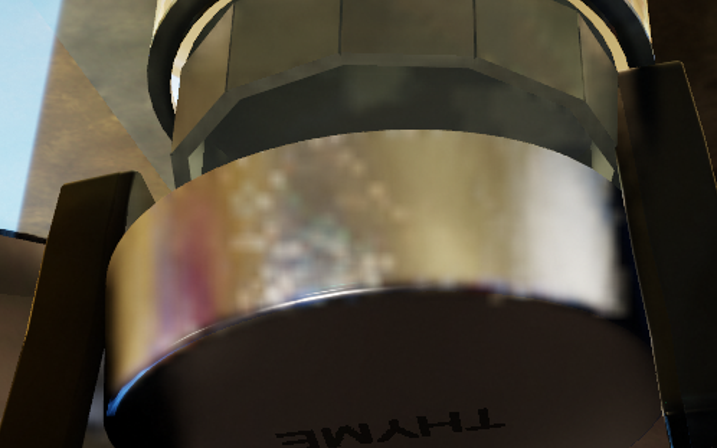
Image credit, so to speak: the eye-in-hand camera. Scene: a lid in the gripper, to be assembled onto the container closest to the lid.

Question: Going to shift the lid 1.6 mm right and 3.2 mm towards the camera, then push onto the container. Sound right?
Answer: Not yet. Swing the lid's rear end 6° left, pivoting on its leading end. Then make that move, and push it straight on.
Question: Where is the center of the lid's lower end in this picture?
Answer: [376, 280]
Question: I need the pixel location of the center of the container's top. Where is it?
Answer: [398, 195]
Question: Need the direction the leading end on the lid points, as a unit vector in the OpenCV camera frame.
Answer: [-0.07, -0.82, 0.56]
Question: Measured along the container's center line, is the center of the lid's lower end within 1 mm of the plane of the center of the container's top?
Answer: No
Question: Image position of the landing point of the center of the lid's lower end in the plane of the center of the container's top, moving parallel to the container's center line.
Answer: [378, 216]
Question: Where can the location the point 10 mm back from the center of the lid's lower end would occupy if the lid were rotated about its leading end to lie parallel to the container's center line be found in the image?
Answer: [374, 393]
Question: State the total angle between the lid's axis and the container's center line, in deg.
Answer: 6°
